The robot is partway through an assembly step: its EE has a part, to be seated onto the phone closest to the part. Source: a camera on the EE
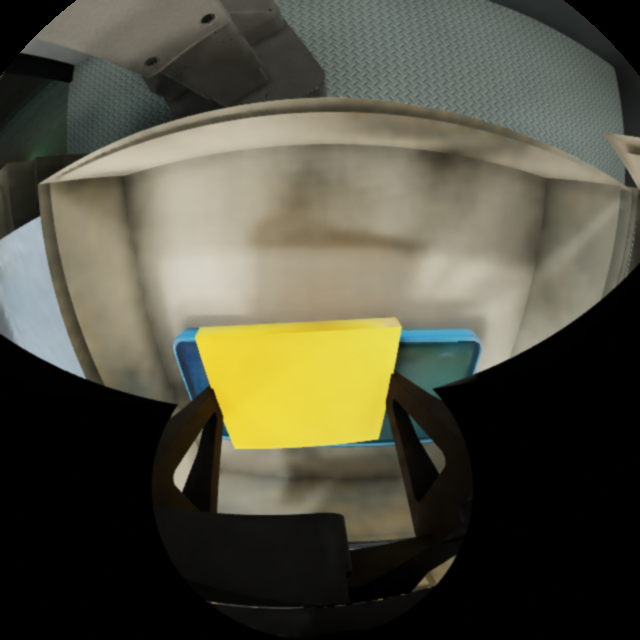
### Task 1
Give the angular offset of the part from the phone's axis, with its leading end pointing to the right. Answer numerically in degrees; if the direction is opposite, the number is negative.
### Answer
-8

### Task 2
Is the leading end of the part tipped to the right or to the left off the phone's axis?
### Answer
left

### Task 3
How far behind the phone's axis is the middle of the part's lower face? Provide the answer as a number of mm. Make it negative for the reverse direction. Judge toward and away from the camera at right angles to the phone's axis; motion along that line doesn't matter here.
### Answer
-20

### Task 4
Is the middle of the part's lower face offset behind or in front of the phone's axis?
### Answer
in front

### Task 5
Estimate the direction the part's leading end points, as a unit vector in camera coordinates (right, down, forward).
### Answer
[-0.09, -0.50, 0.86]

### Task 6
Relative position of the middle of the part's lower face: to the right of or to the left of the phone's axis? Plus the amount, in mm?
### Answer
13 mm left

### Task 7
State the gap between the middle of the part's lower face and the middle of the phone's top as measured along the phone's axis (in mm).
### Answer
13

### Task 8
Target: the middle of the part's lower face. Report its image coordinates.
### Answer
[302, 390]

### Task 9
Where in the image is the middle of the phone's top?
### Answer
[325, 404]

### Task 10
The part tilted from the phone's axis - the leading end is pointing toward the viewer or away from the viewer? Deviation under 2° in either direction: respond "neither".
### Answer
toward

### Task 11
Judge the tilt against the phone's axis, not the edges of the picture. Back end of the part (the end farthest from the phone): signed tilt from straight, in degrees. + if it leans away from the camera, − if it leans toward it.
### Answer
3°

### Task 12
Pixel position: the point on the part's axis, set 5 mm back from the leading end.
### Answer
[302, 397]

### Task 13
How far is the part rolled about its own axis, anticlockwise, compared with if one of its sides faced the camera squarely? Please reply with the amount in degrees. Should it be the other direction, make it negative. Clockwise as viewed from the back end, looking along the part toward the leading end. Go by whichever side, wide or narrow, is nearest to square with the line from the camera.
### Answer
+1

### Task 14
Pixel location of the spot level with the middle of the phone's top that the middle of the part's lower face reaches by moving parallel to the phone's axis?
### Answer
[304, 374]
